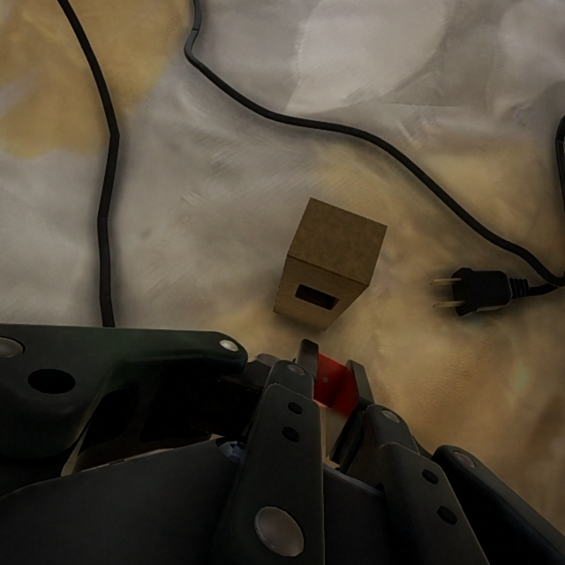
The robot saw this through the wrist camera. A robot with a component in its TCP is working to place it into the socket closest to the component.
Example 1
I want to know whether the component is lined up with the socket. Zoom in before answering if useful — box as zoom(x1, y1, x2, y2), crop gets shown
zoom(270, 260, 430, 420)
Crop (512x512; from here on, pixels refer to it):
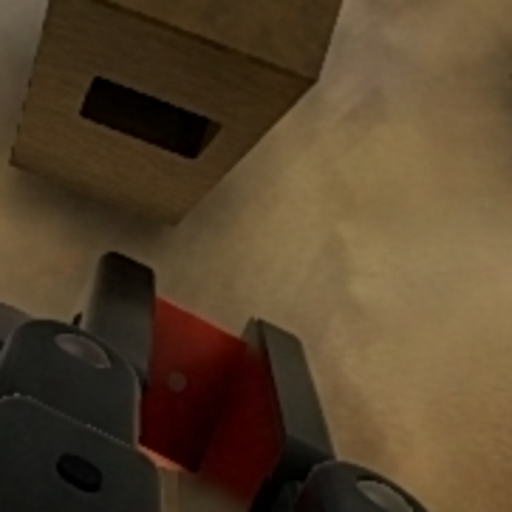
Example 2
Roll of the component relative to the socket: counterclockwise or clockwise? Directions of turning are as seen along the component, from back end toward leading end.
clockwise
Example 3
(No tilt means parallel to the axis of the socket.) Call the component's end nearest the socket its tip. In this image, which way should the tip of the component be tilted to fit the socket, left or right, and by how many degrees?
Left, 4 degrees
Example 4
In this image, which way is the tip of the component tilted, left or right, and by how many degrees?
Right, 4 degrees
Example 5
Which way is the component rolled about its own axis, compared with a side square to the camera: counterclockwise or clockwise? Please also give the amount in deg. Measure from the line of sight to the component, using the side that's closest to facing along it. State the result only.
19° clockwise
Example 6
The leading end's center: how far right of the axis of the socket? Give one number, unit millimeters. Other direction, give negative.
12
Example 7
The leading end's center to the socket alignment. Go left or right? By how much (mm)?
12 mm left
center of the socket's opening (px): (147, 119)
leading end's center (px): (177, 318)
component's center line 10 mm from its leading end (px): (145, 395)
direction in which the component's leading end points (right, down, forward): [0.42, -0.85, 0.34]
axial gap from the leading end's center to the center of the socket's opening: 23 mm
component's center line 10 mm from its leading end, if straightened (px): (151, 398)
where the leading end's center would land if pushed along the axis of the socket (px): (231, 153)
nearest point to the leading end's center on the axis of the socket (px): (88, 283)
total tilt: 4°
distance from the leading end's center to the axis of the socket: 12 mm
